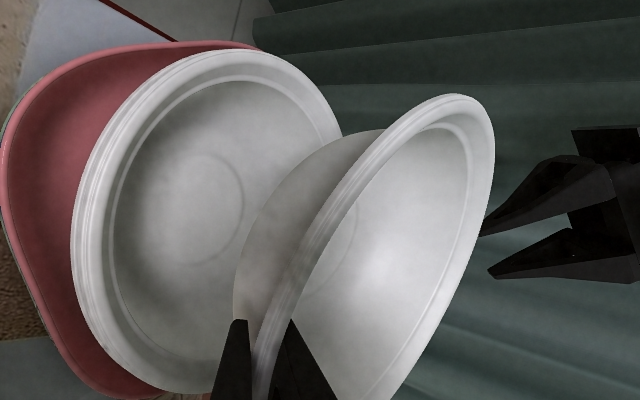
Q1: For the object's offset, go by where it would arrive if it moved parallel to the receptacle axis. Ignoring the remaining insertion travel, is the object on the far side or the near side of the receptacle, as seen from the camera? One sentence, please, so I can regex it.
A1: It is on the far side.
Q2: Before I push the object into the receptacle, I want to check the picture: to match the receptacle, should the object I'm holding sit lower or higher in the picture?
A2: higher
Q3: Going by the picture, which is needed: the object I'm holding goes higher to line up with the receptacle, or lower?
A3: higher
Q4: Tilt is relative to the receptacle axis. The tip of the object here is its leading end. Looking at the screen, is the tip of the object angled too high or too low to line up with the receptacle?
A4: Too high
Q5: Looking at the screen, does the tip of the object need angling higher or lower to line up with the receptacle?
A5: Lower
